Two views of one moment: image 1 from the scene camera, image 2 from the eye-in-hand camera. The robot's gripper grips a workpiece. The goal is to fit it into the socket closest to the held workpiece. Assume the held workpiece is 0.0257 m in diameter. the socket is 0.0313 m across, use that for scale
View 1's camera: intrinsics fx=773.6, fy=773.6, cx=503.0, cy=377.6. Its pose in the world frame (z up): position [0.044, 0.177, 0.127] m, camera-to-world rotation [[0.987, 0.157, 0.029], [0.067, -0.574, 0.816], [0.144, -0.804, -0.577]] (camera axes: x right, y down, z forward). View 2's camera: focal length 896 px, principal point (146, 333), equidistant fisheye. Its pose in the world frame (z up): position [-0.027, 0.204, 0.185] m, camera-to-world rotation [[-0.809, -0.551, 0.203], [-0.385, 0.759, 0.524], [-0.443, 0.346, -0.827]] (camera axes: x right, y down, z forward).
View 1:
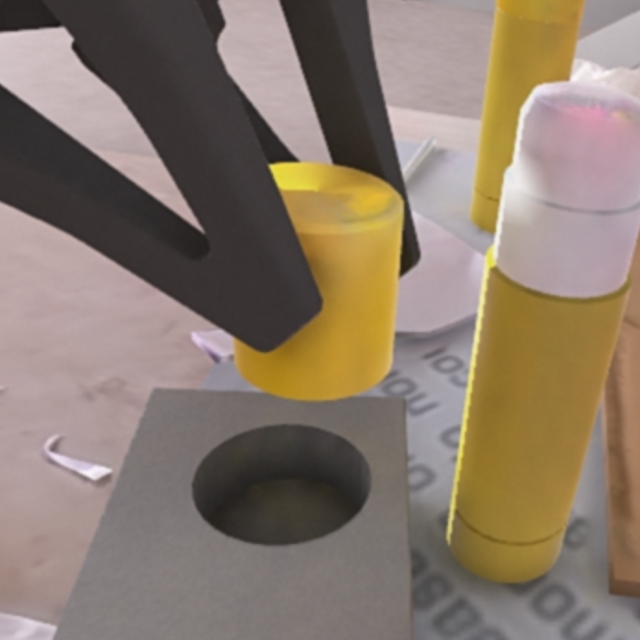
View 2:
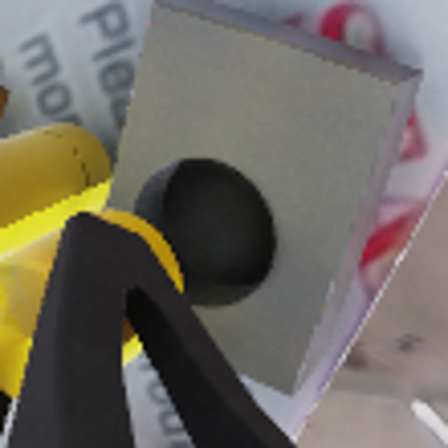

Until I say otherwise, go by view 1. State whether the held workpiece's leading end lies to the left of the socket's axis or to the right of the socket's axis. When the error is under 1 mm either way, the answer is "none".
Right
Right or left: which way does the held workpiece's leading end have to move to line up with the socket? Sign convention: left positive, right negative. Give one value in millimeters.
5.4
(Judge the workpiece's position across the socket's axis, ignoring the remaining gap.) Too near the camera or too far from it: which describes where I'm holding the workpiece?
Too far from it.
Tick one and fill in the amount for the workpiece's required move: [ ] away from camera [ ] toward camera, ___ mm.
Toward camera, 3.4 mm
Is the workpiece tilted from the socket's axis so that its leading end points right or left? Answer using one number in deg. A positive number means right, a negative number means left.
0
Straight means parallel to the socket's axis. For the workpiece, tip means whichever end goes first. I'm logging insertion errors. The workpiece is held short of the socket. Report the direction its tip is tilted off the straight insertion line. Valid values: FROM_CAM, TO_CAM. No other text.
TO_CAM
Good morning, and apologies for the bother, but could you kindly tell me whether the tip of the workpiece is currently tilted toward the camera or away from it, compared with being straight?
Toward
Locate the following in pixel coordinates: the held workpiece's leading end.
(314, 355)
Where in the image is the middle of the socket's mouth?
(284, 479)
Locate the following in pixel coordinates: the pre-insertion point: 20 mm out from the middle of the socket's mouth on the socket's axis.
(282, 392)
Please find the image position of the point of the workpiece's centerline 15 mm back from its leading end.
(315, 275)
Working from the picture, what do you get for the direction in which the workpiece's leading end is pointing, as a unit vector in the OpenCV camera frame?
[-0.15, 0.82, 0.55]
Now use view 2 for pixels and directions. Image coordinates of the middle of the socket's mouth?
(201, 234)
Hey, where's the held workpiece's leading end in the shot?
(117, 278)
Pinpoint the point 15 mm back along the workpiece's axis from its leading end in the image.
(74, 306)
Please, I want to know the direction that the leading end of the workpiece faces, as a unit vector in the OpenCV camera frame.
[0.45, -0.37, 0.81]
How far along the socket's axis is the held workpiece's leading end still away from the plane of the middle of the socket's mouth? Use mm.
25.1 mm
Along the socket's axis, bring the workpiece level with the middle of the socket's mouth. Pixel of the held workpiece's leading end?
(175, 242)
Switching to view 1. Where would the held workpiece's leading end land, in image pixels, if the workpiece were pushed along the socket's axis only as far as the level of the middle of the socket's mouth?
(314, 465)
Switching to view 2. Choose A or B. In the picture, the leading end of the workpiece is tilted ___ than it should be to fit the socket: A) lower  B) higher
B
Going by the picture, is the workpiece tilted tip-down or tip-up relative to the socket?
tip-up
